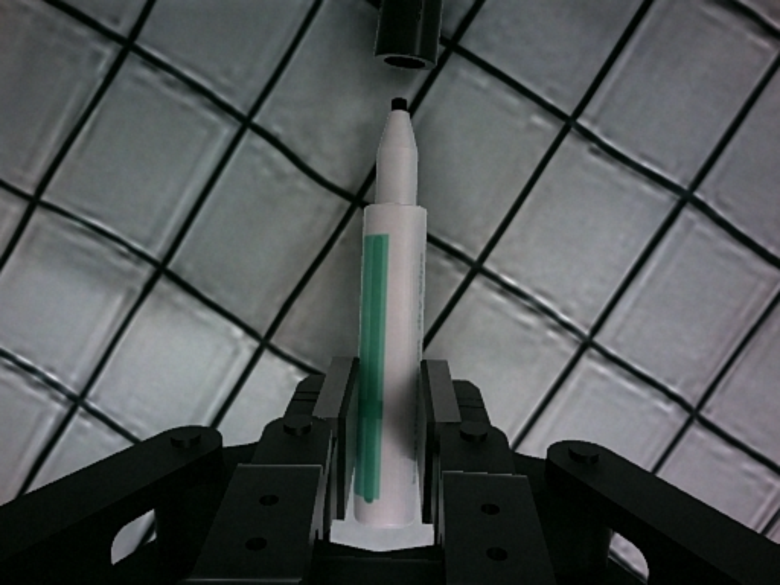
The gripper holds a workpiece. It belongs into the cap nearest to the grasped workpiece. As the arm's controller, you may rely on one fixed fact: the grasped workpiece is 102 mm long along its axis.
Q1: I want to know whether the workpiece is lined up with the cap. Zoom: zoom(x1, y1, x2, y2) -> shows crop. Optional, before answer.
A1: zoom(290, 0, 530, 240)
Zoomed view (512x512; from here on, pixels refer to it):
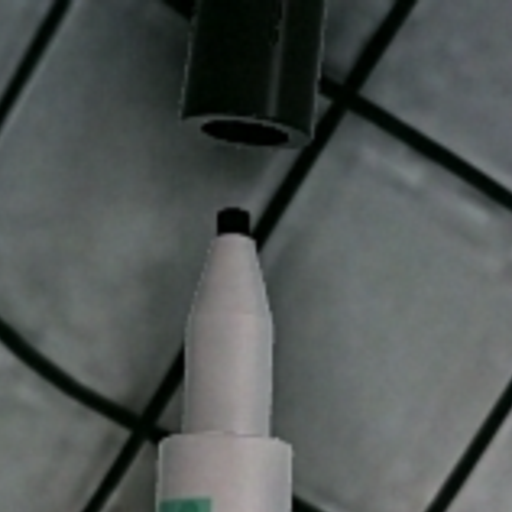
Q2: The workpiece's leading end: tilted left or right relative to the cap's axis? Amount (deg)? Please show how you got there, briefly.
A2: Leading end at (233, 214)
30 mm back along its center line: (224, 469)
If it were straight, that would be at (202, 471)
The difference has a component of 21.9 px right
At about 8.55 px/mm, that's 21.9 / 8.55 = 2.6 mm
Its back end leans asin(2.6 / 30) = 5° that way, so its leading end points left
Final answer: 5° left
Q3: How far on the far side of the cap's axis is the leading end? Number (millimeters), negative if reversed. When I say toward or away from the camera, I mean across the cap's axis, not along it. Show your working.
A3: Leading end at (233, 214), cap at (245, 133)
Gap along the axis ≈ 9.6 mm
Pushed straight in, it lands at (244, 129)
Its miss has a component of 4.0 px towards the camera
Scale that way ≈ 2.08 px/mm
Offset = 4.0 / 2.08 = 1.9 mm
Final answer: -1.9
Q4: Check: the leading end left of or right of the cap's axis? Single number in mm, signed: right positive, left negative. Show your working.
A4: Leading end at (233, 214), cap at (245, 133)
Gap along the axis ≈ 9.6 mm
Pushed straight in, it lands at (244, 129)
Its miss has a component of 1.4 px left
Scale that way ≈ 8.6 px/mm
Offset = 1.4 / 8.6 = 0.2 mm
Final answer: -0.2
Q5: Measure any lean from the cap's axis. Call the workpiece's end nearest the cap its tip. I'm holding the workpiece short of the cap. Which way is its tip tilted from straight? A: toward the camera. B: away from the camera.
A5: B
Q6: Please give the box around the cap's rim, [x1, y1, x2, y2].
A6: [202, 121, 288, 144]
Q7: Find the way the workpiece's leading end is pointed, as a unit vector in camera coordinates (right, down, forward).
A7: [0.04, -1.00, 0.06]
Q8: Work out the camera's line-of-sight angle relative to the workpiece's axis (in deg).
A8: 70
